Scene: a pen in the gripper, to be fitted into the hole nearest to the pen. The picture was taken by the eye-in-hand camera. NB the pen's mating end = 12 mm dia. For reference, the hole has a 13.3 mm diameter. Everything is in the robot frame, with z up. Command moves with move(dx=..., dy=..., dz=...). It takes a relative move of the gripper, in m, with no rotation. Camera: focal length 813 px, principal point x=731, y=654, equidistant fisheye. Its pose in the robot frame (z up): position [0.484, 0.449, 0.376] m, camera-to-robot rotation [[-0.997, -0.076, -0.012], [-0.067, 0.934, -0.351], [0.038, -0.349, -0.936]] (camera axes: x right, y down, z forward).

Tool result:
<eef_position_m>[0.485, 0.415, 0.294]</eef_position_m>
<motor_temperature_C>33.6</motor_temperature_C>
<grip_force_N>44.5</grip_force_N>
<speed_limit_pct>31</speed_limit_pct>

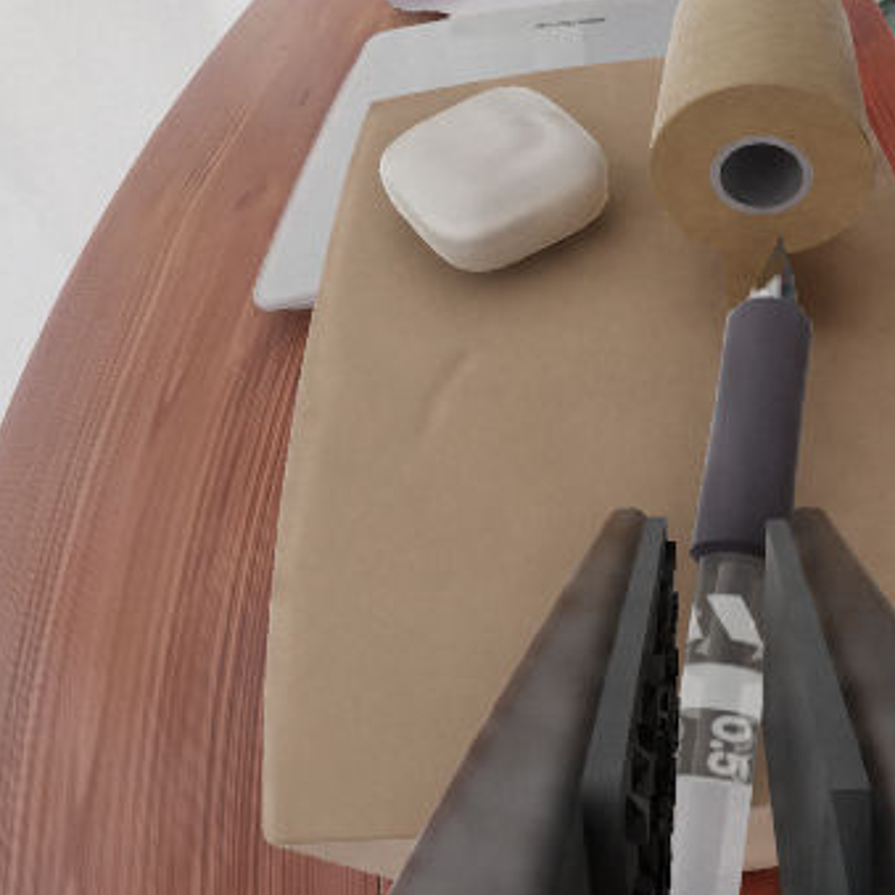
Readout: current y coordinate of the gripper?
0.415

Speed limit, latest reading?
31%

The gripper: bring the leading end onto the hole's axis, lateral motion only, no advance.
move(dx=0.003, dy=0.000, dz=0.002)

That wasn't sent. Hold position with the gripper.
move(dx=0.000, dy=0.000, dz=0.000)
